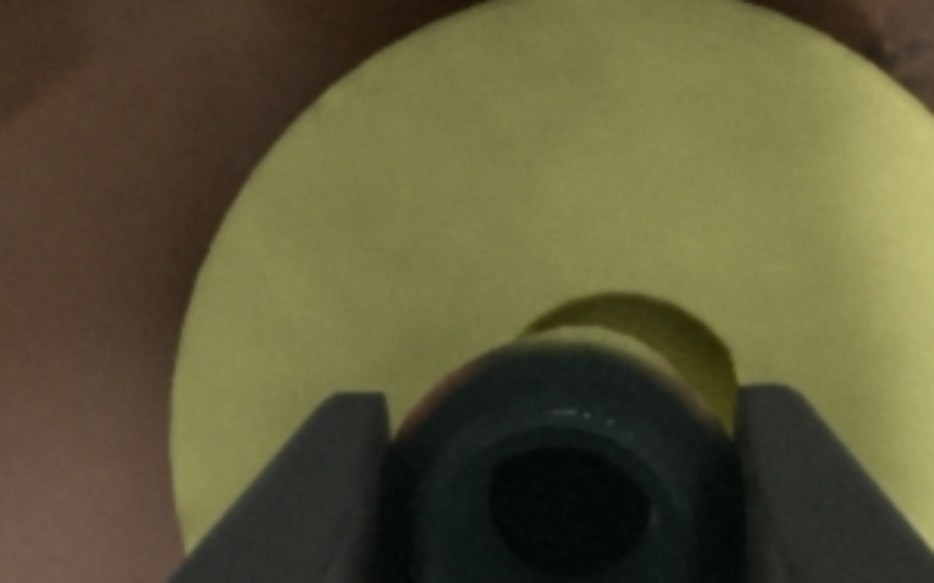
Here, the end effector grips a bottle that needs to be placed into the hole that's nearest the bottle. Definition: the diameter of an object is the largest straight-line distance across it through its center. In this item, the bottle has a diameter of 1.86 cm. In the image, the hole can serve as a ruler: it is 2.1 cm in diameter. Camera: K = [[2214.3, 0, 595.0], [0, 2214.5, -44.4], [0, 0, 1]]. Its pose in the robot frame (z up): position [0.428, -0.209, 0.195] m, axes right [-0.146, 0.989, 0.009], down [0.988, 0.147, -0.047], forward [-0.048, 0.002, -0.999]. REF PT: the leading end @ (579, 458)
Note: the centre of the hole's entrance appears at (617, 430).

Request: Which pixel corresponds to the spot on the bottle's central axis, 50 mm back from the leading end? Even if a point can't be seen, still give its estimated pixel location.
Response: (563, 528)

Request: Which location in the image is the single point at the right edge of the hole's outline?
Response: (755, 430)

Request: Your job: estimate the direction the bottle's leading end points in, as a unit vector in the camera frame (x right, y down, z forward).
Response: [0.01, 0.16, 0.99]

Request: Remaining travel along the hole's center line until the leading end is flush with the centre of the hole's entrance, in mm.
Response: Hard to tell from nearly end-on: probably 7 to 25 mm. A side view would help.

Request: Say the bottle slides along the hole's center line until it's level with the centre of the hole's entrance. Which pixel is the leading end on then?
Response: (578, 431)

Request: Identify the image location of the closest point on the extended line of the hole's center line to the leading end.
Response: (620, 456)

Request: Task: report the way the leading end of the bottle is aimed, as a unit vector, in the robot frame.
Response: [0.10, 0.03, -0.99]

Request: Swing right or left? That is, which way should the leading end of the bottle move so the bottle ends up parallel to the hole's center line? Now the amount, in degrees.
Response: Left, 1 degree

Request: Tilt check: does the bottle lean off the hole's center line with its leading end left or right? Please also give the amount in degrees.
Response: Right, 1 degree

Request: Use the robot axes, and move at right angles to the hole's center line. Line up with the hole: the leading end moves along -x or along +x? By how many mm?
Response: -x, 0.5 mm

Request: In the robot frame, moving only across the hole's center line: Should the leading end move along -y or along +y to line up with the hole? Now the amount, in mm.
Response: +y, 2.9 mm

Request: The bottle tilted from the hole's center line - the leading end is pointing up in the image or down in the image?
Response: Down

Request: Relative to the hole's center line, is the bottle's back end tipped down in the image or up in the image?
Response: Up

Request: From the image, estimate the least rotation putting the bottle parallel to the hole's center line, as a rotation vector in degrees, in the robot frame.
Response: [-2, 6, 0]
